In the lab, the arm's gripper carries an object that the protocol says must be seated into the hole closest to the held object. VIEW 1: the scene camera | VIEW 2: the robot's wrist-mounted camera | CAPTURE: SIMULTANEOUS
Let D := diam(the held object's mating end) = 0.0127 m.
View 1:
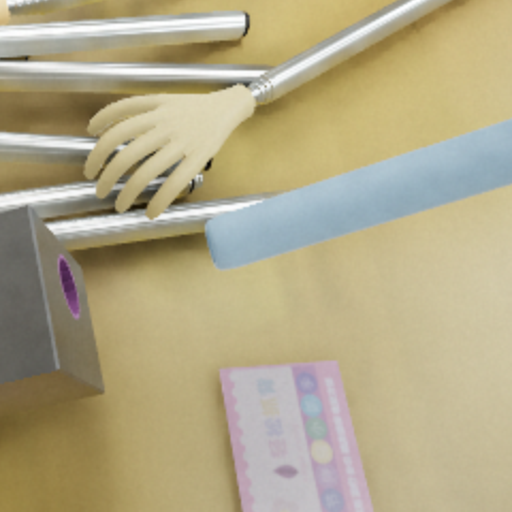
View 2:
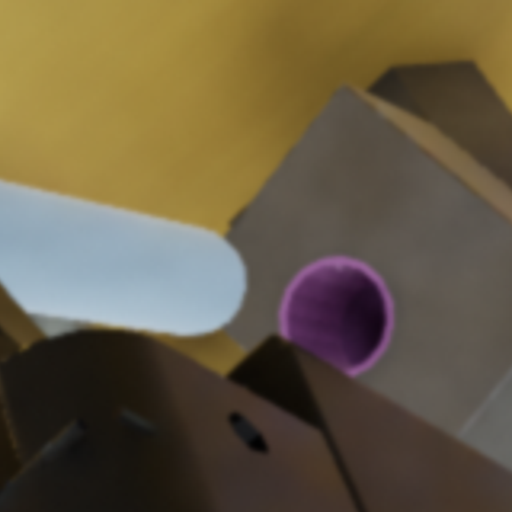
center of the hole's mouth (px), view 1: (69, 287)
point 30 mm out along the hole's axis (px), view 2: (238, 292)
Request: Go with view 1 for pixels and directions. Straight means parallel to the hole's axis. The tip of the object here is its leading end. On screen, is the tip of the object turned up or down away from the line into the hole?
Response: down
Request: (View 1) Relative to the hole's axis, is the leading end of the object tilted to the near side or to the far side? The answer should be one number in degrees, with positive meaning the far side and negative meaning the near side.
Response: -3
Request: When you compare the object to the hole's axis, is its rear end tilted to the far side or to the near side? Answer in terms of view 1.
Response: far side
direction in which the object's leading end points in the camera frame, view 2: [0.56, 0.14, 0.82]
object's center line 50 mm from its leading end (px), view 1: (447, 172)
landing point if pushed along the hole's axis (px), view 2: (319, 312)
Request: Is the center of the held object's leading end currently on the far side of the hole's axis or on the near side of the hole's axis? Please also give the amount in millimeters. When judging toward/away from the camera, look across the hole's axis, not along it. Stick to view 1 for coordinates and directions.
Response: far side, 2.5 mm
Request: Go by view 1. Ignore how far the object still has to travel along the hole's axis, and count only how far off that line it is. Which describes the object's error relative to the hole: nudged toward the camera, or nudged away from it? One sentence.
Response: It's nudged away from the camera.
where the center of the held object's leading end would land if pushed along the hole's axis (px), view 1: (71, 285)
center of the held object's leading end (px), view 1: (210, 247)
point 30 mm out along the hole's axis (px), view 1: (193, 252)
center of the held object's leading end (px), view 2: (205, 283)
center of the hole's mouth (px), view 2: (335, 317)
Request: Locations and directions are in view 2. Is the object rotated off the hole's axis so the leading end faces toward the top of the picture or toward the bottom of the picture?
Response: up
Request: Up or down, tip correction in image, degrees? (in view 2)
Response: Down 2°
